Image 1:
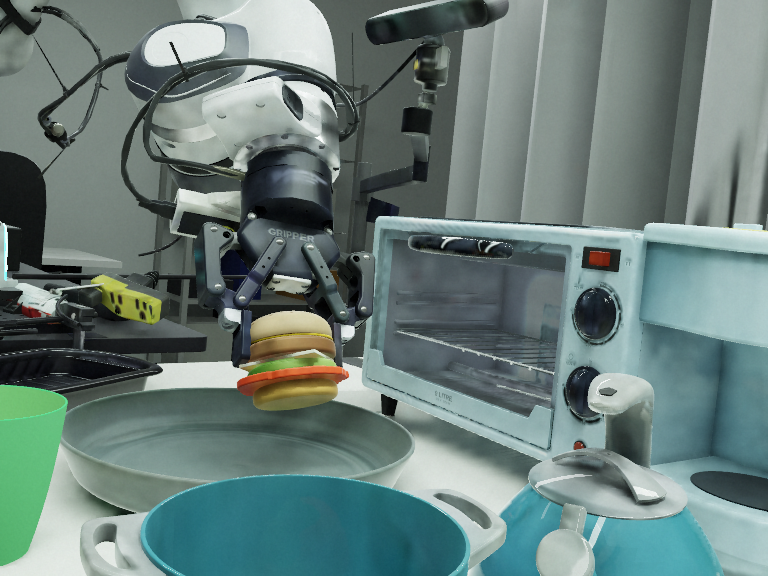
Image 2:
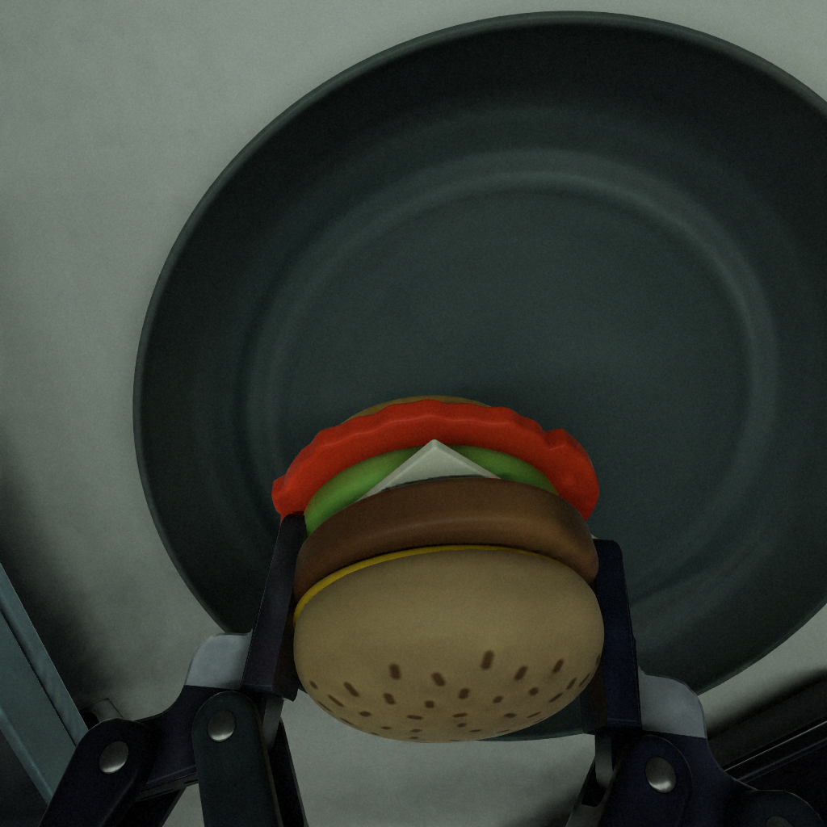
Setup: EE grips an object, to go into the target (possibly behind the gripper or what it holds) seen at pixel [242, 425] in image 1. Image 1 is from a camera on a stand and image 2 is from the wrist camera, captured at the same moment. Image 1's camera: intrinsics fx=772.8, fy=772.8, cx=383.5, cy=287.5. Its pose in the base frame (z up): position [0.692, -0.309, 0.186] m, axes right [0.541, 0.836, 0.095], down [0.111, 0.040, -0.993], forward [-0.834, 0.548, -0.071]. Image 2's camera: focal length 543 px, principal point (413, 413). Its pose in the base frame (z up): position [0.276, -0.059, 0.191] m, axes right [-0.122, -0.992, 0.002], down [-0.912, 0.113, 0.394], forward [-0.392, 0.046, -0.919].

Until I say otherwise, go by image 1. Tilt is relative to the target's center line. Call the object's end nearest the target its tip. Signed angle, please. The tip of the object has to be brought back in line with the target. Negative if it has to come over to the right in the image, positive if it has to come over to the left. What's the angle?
10.3°

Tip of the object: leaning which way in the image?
Right

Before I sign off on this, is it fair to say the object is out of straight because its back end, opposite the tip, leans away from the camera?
Yes

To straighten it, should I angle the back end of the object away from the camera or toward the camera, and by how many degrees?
Toward the camera, 22.7 degrees
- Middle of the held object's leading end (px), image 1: (296, 403)
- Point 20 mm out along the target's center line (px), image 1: (244, 398)
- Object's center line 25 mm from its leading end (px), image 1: (292, 369)
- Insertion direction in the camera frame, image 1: [-0.09, 0.99, 0.07]
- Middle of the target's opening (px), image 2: (526, 479)
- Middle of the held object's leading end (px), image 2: (424, 466)
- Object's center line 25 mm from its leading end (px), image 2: (431, 547)
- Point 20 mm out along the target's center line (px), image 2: (539, 514)
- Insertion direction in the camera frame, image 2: [0.00, -0.39, 0.92]
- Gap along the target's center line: 19.8 mm
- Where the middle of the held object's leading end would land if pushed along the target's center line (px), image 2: (423, 435)
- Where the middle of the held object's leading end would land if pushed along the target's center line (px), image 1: (293, 430)
